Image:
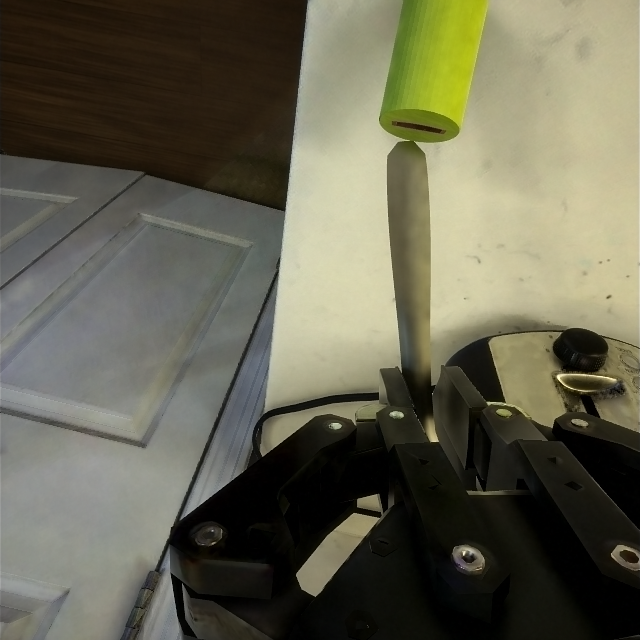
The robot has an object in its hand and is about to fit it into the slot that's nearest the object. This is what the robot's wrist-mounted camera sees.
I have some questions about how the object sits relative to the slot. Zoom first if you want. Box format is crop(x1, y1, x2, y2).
crop(270, 70, 490, 290)
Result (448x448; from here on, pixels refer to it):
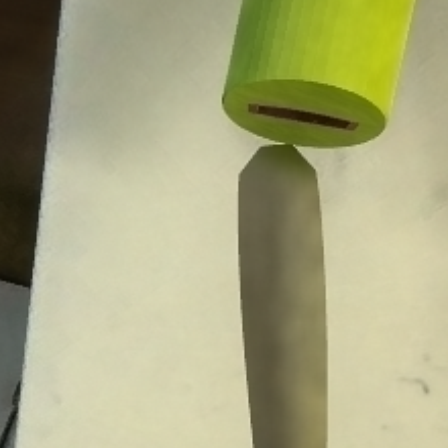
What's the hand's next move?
Swing the object's rear end 14 degrees to the left and 8 degrees away from the viewer, pivoting on its leading end. Shift the object 4 mm to the right. Then guide it straight in.
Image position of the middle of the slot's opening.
(302, 116)
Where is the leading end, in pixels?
(276, 146)
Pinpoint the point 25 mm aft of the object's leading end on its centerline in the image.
(281, 263)
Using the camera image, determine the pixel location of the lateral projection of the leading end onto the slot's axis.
(295, 149)
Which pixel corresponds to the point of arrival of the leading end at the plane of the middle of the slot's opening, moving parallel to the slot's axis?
(282, 114)
